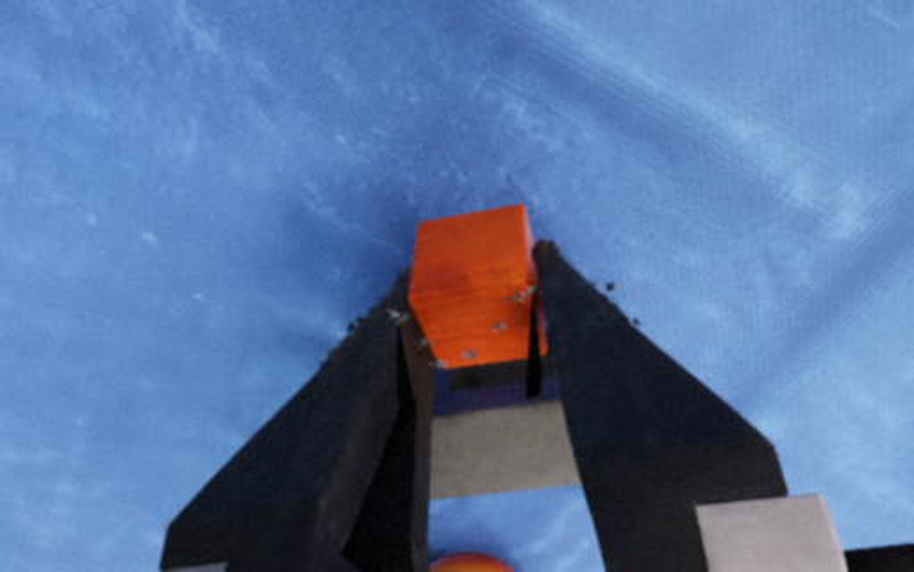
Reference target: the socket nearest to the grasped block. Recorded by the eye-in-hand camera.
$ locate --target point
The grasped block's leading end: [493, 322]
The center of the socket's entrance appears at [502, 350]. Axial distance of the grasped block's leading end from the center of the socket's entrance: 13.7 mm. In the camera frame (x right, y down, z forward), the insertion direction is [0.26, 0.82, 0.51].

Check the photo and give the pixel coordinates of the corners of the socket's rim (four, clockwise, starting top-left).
[457, 327], [553, 312], [555, 376], [447, 391]

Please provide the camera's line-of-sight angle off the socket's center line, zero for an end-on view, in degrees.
53 degrees

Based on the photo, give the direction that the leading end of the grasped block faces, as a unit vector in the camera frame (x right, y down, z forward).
[0.26, 0.69, 0.68]

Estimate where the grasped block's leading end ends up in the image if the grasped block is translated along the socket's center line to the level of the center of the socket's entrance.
[506, 366]

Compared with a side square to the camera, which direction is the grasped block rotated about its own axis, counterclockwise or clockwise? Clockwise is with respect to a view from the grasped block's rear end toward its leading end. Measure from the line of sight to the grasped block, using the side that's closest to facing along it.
clockwise

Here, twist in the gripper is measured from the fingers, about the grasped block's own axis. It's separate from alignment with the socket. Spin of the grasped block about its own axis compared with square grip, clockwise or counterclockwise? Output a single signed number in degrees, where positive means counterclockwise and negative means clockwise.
-3

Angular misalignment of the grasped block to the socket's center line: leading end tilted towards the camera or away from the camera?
away

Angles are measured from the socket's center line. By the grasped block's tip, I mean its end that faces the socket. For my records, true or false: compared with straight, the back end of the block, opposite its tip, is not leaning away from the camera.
True

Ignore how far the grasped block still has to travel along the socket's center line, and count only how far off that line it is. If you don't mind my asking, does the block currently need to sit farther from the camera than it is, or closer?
farther

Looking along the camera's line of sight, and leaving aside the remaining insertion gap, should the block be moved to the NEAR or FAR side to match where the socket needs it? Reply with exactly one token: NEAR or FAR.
FAR

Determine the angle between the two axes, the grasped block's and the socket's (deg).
13 degrees
